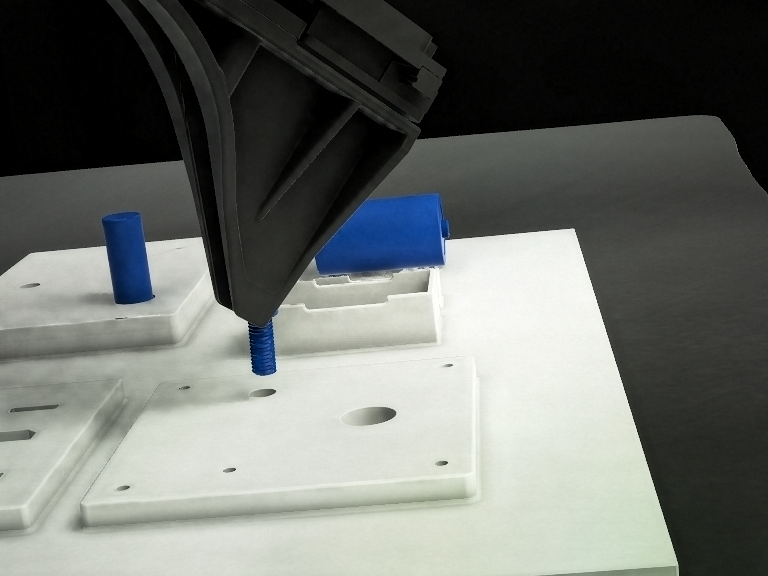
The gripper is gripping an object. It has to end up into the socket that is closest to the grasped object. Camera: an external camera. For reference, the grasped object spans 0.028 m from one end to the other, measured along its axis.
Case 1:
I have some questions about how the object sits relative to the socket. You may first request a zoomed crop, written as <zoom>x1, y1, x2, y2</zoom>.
<zoom>220, 310, 340, 430</zoom>
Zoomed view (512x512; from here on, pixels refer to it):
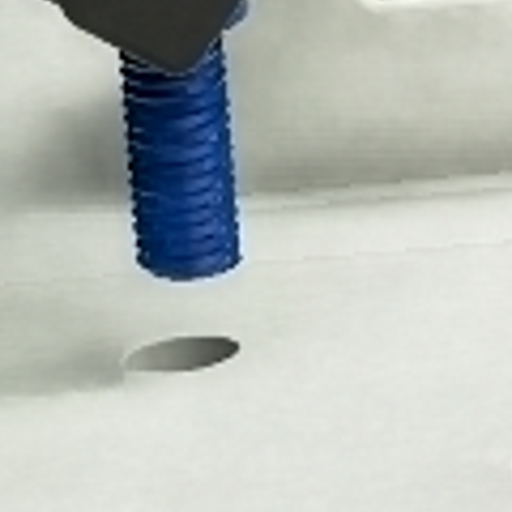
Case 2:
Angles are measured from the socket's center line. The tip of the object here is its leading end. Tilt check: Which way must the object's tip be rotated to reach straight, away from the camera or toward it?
The tip must be rotated 7° toward the camera.
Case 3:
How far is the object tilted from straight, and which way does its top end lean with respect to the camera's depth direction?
7 degrees, top end toward the camera
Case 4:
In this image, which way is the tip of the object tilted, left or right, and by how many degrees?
Left, 2 degrees
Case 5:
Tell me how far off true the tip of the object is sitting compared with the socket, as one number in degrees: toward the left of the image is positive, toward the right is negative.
2°
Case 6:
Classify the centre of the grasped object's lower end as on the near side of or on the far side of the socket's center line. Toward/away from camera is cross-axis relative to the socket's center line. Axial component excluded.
near side
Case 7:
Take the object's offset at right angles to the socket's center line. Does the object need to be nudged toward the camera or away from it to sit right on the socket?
Away from it
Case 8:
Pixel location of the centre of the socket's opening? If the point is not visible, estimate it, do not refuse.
(181, 353)
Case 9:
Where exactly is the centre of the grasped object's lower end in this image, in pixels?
(189, 261)
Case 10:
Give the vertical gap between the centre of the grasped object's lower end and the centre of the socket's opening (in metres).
0.0088 m
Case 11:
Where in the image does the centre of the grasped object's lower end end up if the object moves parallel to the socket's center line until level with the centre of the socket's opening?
(203, 370)
